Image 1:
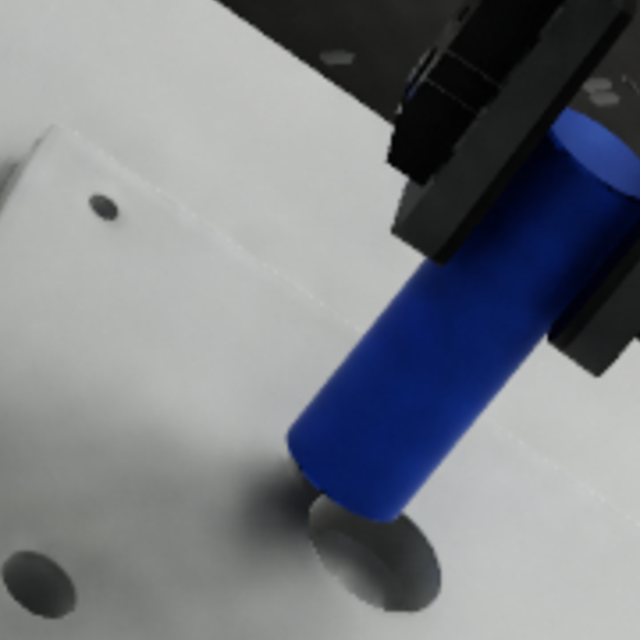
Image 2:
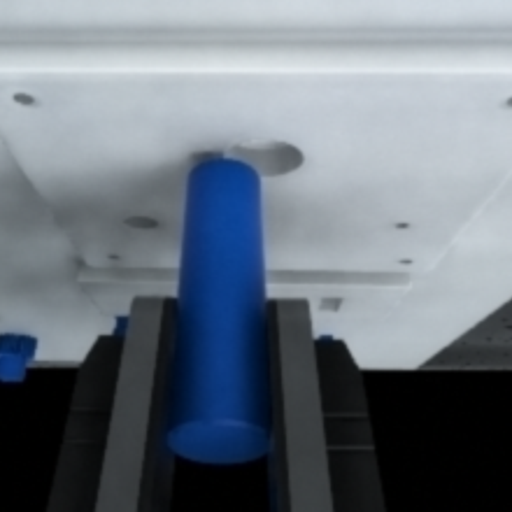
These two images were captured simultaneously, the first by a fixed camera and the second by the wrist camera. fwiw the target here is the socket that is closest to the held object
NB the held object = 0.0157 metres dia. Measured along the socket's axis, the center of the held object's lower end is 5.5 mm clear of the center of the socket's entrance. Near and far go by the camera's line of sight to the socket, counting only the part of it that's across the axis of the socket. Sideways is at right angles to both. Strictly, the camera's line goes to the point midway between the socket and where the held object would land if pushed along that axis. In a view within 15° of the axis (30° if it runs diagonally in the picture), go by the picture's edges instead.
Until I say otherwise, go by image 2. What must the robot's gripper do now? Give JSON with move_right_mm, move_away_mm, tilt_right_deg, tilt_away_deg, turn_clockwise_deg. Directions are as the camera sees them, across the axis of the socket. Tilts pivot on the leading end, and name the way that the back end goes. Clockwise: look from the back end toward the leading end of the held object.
{"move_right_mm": 8.5, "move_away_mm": 0.5, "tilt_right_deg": -1, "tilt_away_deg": 15, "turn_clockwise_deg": 0}
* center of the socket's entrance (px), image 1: [375, 550]
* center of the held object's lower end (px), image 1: [340, 475]
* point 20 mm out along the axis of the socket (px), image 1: [469, 442]
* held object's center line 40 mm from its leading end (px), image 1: [552, 213]
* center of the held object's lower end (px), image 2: [223, 182]
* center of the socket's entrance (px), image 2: [263, 160]
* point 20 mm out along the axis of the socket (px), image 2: [265, 252]
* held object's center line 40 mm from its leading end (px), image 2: [220, 380]
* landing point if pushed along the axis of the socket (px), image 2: [224, 158]
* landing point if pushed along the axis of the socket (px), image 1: [315, 505]
